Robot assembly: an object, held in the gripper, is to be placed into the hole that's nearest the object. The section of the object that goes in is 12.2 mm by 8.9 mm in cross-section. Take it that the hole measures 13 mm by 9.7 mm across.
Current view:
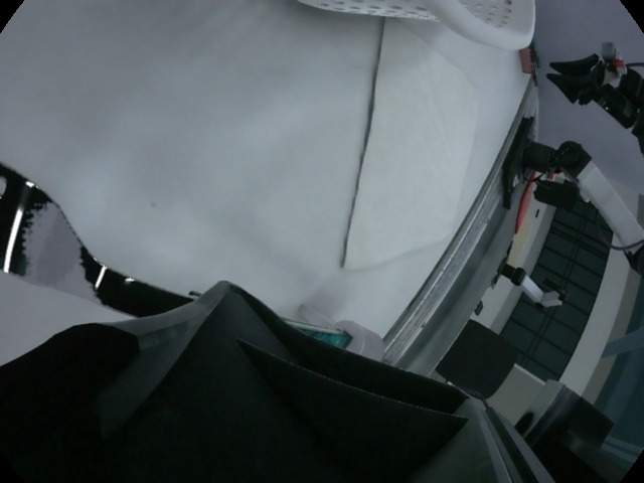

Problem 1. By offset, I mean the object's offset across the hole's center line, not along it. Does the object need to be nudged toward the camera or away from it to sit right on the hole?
Away from it
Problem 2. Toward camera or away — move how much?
2 mm away from the camera.
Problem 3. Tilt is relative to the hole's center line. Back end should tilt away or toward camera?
away
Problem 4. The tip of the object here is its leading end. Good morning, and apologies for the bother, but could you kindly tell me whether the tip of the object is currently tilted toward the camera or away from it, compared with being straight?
Away
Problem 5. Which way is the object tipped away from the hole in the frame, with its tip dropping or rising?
rising
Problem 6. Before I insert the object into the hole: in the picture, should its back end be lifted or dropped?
Lifted
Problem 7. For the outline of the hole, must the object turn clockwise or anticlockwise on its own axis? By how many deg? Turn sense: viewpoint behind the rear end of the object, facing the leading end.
3° anticlockwise
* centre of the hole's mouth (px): (343, 341)
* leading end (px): (340, 339)
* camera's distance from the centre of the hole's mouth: 18.1 cm
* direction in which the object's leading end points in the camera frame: [0.44, 0.37, 0.82]
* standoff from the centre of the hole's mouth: 8 mm
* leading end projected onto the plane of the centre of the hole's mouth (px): (345, 341)
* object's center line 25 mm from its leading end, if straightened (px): (320, 332)
